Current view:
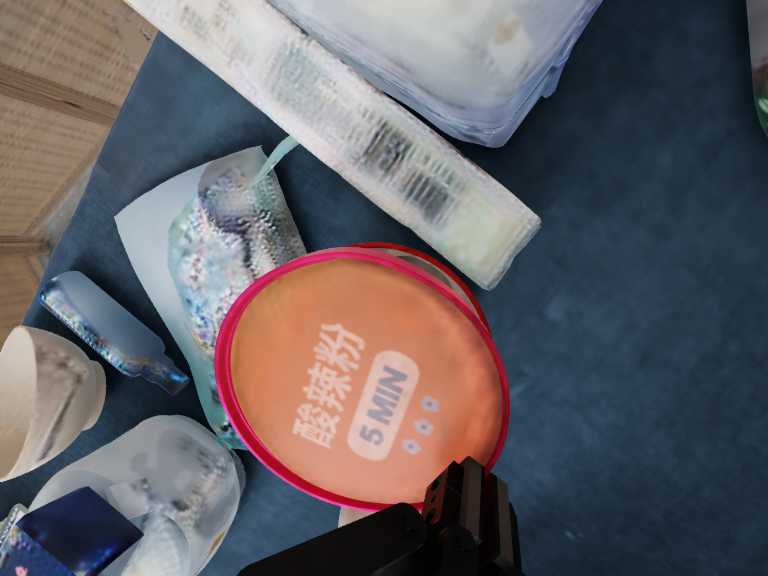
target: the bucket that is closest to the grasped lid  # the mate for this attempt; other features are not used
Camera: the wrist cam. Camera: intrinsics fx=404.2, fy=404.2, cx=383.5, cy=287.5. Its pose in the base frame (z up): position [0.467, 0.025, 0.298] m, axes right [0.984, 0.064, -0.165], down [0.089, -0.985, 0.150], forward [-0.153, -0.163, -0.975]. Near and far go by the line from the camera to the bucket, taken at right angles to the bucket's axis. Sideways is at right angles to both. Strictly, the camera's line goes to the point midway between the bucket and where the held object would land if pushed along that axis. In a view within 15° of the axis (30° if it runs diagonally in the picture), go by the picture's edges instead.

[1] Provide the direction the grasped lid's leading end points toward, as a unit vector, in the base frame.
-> [0.06, 0.16, -0.99]
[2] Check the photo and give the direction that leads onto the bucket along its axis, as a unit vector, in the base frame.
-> [0.00, 0.00, -1.00]
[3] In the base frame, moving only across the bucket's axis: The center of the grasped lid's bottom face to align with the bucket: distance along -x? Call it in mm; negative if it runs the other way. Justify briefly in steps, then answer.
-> Move right ≈ 0.9 mm, along [0.91, -0.42, 0.00]
Move farther from the camera ≈ -4.8 mm, along [-0.42, -0.91, 0.00]
x: 0.9 × 0.91 + -4.8 × -0.42 = 2.8 mm
So: -2.8
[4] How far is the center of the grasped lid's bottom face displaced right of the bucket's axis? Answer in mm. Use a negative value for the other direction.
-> -0.9
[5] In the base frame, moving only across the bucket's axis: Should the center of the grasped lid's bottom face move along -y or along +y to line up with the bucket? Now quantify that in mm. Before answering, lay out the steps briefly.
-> Move right ≈ 0.9 mm, along [0.91, -0.42, 0.00]
Move farther from the camera ≈ -4.8 mm, along [-0.42, -0.91, 0.00]
y: 0.9 × -0.42 + -4.8 × -0.91 = 4.0 mm
So: +y, 4.0 mm
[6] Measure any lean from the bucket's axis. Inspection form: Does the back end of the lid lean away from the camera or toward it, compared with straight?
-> The back end leans 10° away from the camera.
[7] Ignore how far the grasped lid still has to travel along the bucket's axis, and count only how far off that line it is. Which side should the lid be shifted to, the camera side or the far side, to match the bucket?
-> The camera side, 4.8 mm.
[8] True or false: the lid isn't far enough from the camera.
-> False
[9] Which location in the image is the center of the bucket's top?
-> [378, 358]
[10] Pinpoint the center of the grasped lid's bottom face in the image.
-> [362, 383]
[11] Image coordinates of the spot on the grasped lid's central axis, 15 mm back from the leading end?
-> [351, 402]
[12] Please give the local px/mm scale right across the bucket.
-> 2.1
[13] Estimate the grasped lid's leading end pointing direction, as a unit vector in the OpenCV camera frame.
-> [0.23, -0.30, 0.93]
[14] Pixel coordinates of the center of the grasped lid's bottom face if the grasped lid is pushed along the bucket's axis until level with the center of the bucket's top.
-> [372, 365]
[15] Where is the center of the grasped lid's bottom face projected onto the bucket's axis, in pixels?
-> [368, 375]
